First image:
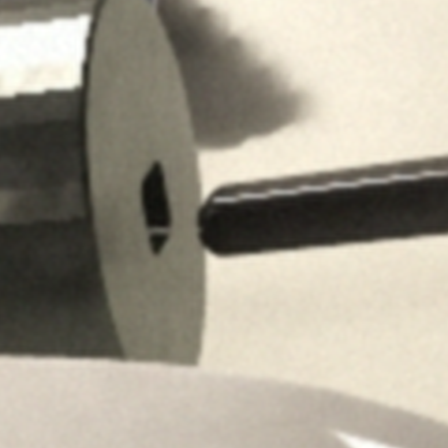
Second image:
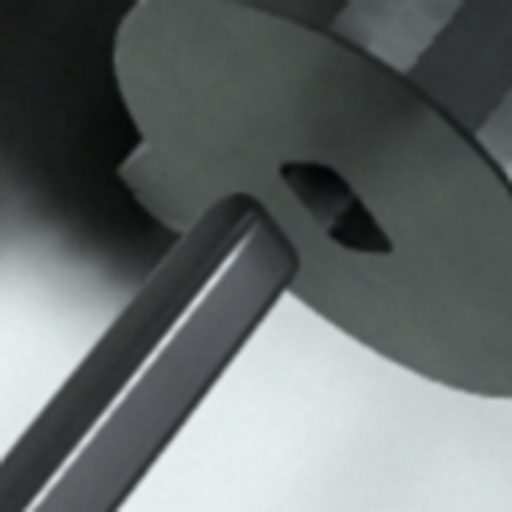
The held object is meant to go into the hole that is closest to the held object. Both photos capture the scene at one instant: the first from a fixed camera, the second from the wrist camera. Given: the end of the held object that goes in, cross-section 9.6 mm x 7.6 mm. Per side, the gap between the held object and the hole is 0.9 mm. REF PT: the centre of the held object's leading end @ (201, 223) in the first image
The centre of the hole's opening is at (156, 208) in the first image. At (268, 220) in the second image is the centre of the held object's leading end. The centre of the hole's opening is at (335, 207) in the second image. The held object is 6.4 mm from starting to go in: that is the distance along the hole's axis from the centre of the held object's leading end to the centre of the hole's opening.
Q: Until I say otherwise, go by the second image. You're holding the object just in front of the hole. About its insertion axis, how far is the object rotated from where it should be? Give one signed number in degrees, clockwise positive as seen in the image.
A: +6°

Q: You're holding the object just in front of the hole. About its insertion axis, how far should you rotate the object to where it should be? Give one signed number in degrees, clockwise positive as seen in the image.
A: -6°
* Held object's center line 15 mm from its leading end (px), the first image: (323, 210)
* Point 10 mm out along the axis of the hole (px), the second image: (278, 277)
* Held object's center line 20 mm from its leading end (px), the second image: (146, 372)
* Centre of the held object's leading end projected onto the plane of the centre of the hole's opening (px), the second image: (304, 176)
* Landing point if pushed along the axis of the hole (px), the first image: (151, 227)
